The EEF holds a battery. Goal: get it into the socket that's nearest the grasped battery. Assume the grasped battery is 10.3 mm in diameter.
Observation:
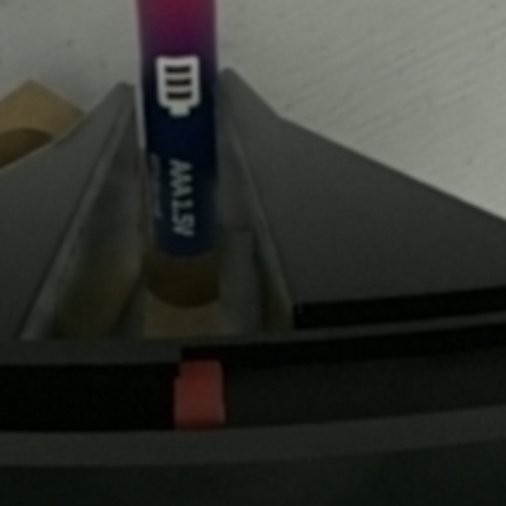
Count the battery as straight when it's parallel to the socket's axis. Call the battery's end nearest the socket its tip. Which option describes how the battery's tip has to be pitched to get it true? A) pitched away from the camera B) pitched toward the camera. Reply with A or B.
A

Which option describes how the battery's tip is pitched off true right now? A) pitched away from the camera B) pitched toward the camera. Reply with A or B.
B

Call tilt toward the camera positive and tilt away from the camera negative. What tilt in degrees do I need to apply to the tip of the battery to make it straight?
-10°

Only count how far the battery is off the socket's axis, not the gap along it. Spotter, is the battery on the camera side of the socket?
No

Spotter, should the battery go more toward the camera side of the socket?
Yes

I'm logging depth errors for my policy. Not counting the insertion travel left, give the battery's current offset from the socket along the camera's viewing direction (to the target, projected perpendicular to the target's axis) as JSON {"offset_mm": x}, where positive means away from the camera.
{"offset_mm": 2}
